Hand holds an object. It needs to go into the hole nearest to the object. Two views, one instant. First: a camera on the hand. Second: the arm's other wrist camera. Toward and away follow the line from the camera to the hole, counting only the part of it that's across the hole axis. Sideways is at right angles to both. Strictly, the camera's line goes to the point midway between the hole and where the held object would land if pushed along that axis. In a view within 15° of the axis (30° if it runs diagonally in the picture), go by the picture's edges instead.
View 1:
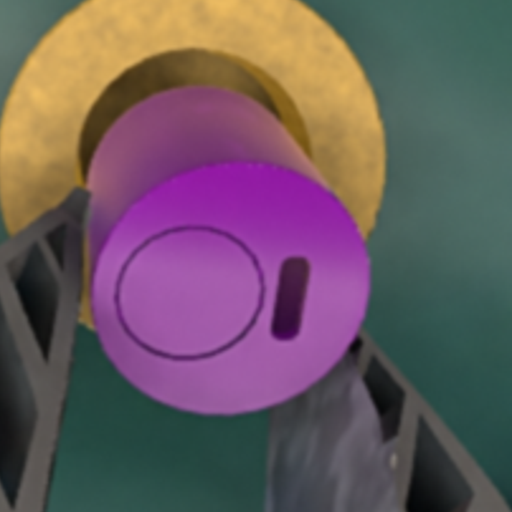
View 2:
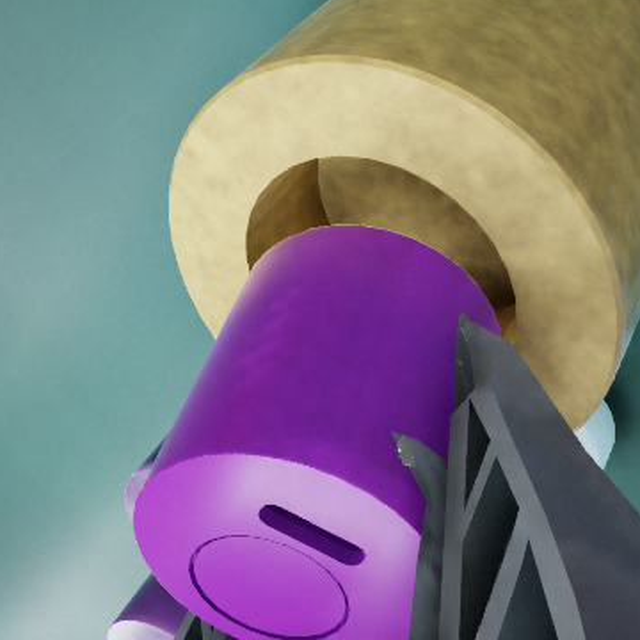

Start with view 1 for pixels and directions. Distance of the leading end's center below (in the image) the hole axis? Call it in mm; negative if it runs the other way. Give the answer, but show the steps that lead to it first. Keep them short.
Leading end at (195, 190), hole at (194, 167)
Gap along the axis ≈ 5.6 mm
Pushed straight in, it lands at (191, 184)
Its miss has a component of 16.9 px toward the bottom of the picture
Scale that way ≈ 7.51 px/mm
Offset = 16.9 / 7.51 = 2.3 mm
Answer: 2.3
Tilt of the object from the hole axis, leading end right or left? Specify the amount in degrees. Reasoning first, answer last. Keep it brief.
Leading end at (195, 190)
30 mm back along its center line: (233, 297)
If it were straight, that would be at (225, 238)
The difference has a component of 9.2 px right
At about 10.49 px/mm, that's 9.2 / 10.49 = 0.9 mm
Its back end leans asin(0.9 / 30) = 2° that way, so its leading end points left
Answer: left, 2°
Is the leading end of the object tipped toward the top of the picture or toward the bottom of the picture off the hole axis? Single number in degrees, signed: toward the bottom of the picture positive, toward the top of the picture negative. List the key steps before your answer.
Leading end at (195, 190)
30 mm back along its center line: (233, 297)
If it were straight, that would be at (225, 238)
The difference has a component of 60.5 px toward the bottom of the picture
At about 10.23 px/mm, that's 60.5 / 10.23 = 5.9 mm
Its back end leans asin(5.9 / 30) = 11° that way, so its leading end points toward the top of the picture
Answer: -11
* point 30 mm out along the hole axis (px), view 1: (223, 205)
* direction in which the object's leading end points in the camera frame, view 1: [-0.13, -0.40, 0.91]
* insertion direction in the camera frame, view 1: [-0.10, -0.22, 0.97]
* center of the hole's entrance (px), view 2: (374, 287)
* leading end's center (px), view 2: (369, 331)
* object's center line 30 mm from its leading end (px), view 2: (285, 567)
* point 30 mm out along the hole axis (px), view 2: (232, 476)
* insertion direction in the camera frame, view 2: [0.46, -0.55, 0.70]
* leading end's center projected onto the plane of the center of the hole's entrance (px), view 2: (390, 301)
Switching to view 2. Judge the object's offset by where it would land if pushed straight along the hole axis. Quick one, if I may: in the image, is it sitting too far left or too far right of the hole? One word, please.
right
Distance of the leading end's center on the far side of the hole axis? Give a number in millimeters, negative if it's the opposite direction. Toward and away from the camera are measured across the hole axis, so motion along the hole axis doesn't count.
0.2
